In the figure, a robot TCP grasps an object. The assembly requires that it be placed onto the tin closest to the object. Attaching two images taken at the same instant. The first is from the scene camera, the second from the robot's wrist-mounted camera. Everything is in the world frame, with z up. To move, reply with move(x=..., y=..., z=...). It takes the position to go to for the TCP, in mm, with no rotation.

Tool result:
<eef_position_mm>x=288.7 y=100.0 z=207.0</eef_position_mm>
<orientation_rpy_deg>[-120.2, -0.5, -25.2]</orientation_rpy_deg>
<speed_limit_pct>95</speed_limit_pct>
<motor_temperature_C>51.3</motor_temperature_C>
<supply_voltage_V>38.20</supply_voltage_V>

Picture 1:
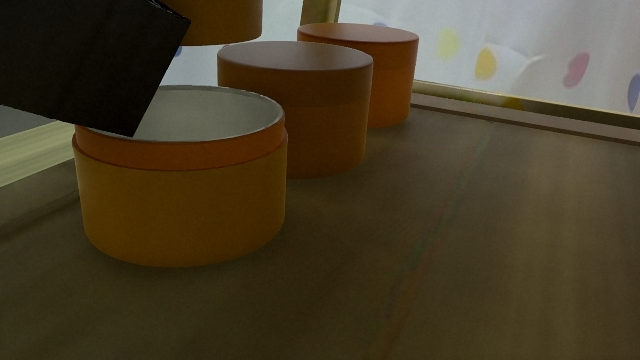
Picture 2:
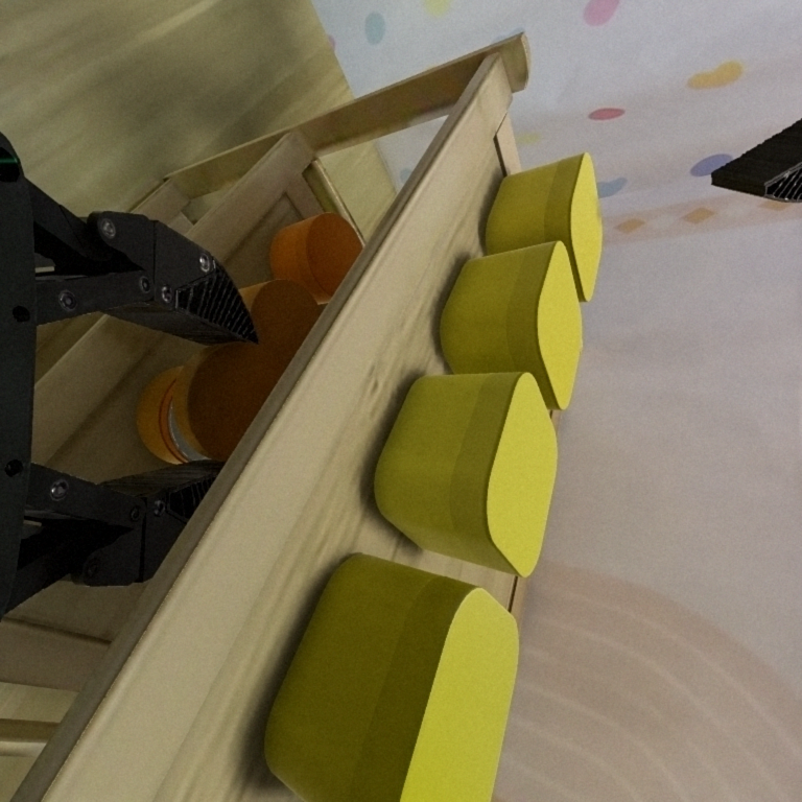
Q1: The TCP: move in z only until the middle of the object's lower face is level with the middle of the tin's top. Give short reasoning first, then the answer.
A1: Now at x=288.7 y=100.0 z=207.0
Move by x=0.0 y=0.0 z=-17.8
x: 288.7 + 0.0 = 288.7
y: 100.0 + 0.0 = 100.0
z: 207.0 - 17.8 = 189.2
Answer: move(x=288.7, y=100.0, z=189.2)
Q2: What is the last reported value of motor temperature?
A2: 51.3 C
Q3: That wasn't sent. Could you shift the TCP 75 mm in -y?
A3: move(x=288.7, y=25.0, z=207.0)
